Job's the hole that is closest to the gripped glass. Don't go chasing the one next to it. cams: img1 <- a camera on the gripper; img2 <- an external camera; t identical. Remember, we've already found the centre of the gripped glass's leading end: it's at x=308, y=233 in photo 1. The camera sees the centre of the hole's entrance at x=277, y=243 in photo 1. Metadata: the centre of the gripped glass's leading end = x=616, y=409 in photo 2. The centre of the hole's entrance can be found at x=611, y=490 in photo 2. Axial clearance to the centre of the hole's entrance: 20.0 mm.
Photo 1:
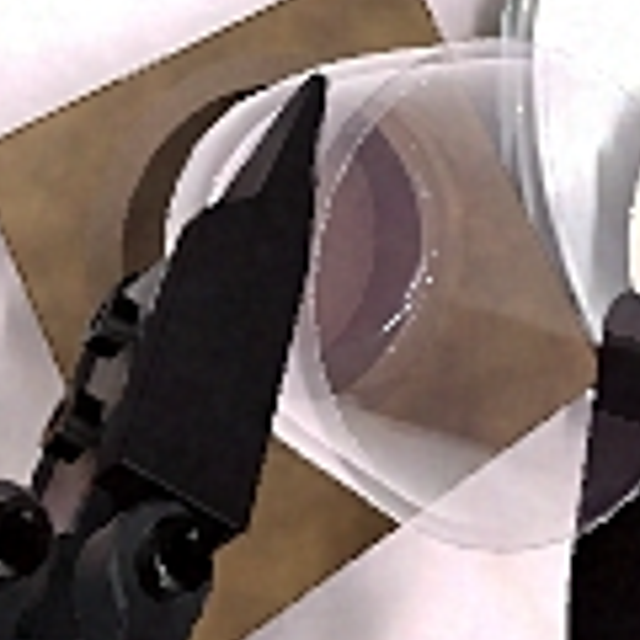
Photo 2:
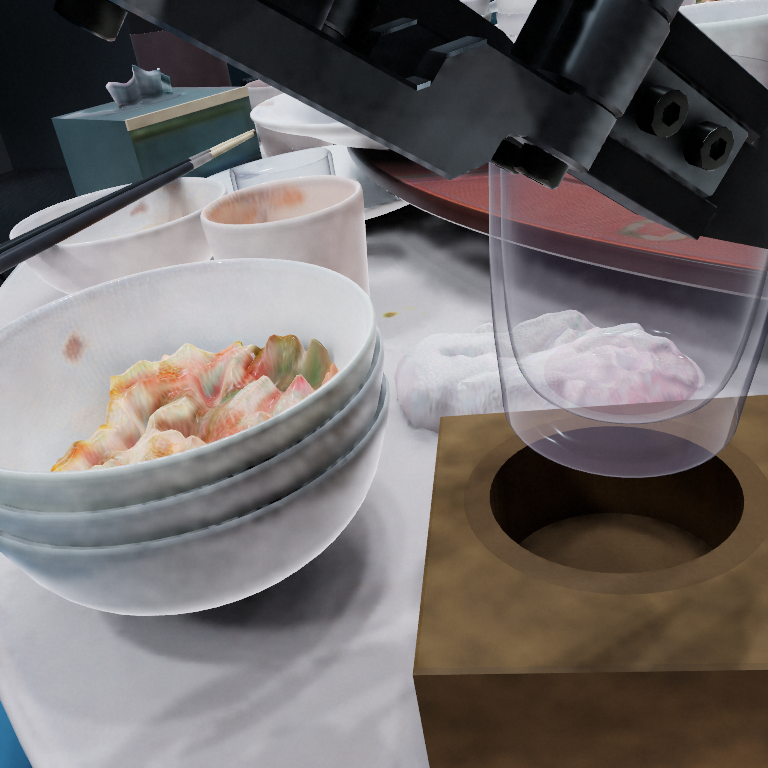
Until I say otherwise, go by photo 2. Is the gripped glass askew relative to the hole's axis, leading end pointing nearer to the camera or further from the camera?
further

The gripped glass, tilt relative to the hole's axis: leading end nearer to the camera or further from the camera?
further

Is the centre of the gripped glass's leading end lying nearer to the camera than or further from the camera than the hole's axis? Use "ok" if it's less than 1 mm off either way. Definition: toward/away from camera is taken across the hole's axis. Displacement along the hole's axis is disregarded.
further

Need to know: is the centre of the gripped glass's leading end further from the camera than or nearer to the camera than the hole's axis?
further

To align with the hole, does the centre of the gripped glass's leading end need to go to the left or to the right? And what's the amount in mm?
left, 1.4 mm

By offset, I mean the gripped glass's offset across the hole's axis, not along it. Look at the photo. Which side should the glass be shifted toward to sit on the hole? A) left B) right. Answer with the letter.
A

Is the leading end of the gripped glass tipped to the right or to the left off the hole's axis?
left

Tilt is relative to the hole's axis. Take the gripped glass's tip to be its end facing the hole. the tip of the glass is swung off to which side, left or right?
left

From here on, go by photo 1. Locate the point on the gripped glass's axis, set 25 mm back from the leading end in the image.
x=369, y=247

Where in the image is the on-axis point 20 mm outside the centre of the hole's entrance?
x=305, y=250

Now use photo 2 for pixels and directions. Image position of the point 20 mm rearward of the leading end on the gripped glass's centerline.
x=623, y=329

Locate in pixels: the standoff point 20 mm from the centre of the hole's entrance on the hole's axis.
x=609, y=415

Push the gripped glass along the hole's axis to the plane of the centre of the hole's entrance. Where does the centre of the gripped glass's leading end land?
x=617, y=484

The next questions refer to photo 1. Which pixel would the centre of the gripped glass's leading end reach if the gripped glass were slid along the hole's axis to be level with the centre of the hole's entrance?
x=280, y=227

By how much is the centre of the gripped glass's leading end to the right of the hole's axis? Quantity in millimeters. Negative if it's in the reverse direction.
0.5

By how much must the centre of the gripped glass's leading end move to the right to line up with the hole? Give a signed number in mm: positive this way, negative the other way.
-0.5

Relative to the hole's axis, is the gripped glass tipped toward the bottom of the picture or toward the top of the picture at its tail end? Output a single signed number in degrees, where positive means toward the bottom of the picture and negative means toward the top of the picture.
1
